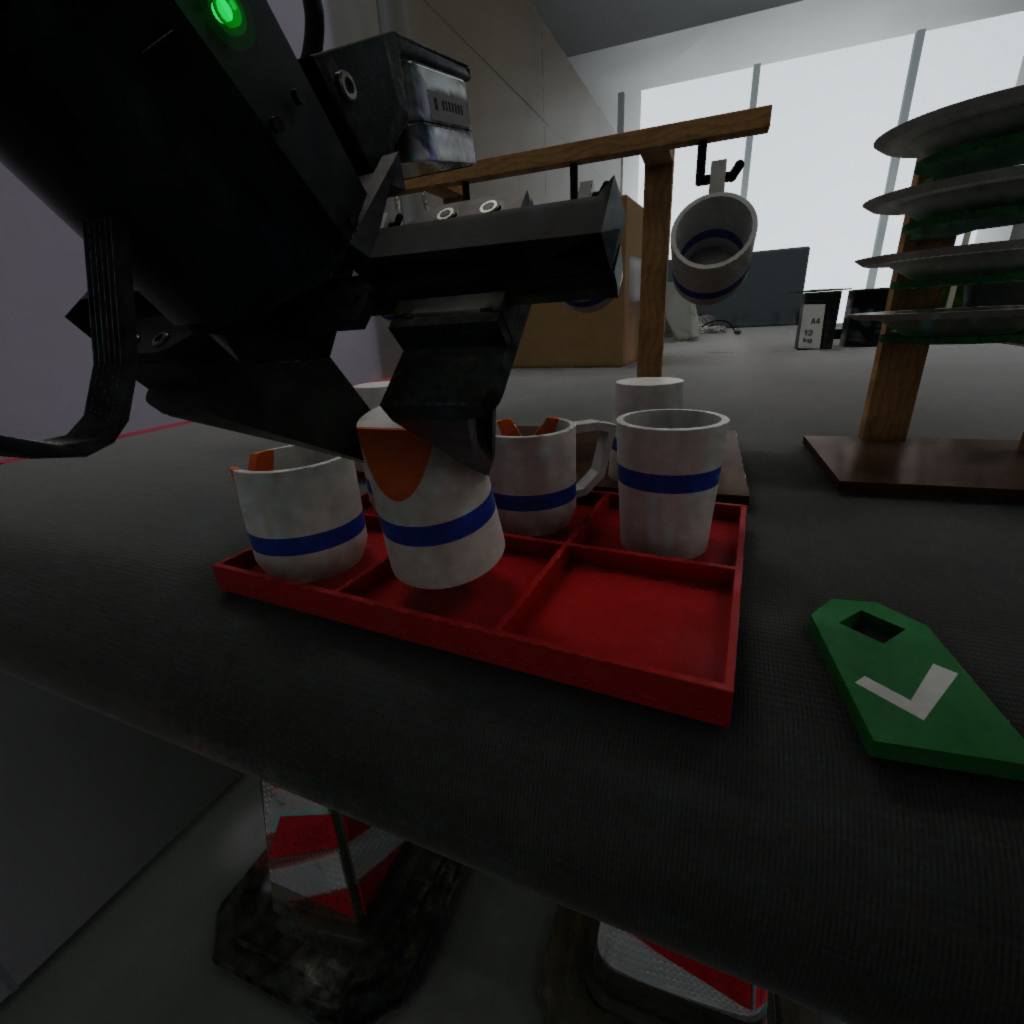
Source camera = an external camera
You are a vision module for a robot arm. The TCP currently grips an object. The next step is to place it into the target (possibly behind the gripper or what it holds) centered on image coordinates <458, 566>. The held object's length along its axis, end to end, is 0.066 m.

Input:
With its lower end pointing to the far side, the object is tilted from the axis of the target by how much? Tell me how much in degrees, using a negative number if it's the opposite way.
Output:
10
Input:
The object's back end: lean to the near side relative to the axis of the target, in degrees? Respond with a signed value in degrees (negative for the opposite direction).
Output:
10
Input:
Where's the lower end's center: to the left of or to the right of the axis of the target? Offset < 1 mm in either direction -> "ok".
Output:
left
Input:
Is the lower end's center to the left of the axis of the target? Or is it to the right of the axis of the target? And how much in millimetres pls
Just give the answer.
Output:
left, 3.7 mm
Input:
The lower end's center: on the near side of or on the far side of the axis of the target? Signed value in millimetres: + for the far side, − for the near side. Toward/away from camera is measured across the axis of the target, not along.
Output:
-1.3
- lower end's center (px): (448, 550)
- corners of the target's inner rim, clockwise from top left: (337, 591), (435, 525), (563, 544), (493, 629)
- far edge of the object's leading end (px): (444, 521)
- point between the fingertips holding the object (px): (437, 465)
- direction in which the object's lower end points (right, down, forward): [0.13, 0.84, 0.53]
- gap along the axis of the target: 9.1 mm
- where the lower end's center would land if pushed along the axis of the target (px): (450, 568)
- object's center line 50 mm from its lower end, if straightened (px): (435, 442)
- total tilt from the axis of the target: 11 degrees
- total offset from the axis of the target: 3.9 mm
